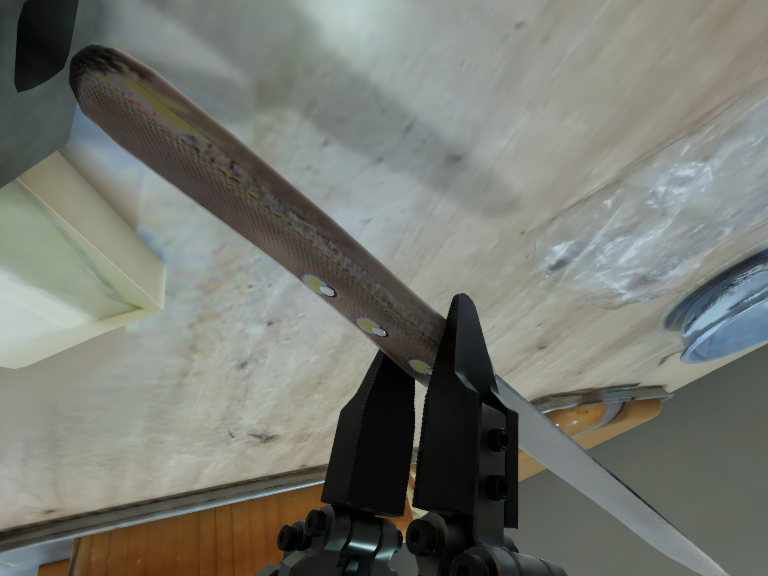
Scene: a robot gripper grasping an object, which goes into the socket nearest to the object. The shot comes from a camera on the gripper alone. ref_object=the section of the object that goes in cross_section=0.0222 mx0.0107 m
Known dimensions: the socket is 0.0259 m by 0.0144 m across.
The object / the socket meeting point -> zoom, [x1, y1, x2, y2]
[0, 0, 440, 440]
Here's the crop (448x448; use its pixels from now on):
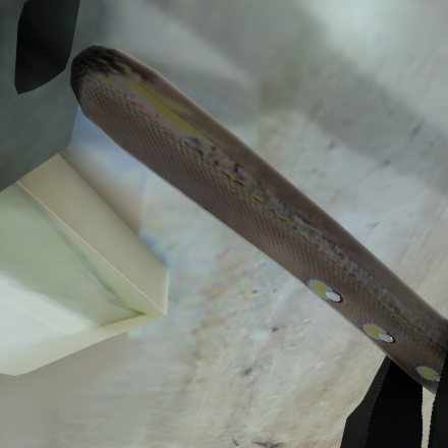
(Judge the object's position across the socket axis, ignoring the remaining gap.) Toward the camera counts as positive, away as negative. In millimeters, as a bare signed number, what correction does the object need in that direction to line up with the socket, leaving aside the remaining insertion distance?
3.8
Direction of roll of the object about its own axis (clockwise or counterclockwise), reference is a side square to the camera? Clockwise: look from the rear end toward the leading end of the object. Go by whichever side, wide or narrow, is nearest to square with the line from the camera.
Clockwise
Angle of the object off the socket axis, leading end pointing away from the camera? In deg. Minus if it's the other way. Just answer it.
0
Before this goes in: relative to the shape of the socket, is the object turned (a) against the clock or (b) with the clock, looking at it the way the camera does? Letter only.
a
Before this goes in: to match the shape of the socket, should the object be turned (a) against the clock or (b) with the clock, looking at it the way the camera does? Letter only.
b
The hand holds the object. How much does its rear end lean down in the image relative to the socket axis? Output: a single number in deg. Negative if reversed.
-1
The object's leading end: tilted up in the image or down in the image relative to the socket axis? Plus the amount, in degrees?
1° down
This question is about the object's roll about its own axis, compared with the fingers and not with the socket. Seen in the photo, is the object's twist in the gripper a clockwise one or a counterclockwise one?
It's a counterclockwise twist.
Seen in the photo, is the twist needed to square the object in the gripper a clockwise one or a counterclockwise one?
It's a clockwise twist.
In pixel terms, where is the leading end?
(82, 67)
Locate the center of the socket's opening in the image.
(47, 41)
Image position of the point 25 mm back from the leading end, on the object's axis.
(190, 154)
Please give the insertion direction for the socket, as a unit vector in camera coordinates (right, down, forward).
[-0.71, -0.61, -0.36]
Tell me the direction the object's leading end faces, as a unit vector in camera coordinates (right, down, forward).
[-0.71, -0.59, -0.37]
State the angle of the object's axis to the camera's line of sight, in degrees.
71
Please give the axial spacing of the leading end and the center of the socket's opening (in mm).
5.4
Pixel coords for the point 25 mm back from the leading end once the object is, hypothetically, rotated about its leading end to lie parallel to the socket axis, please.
(189, 155)
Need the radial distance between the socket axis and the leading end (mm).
3.8
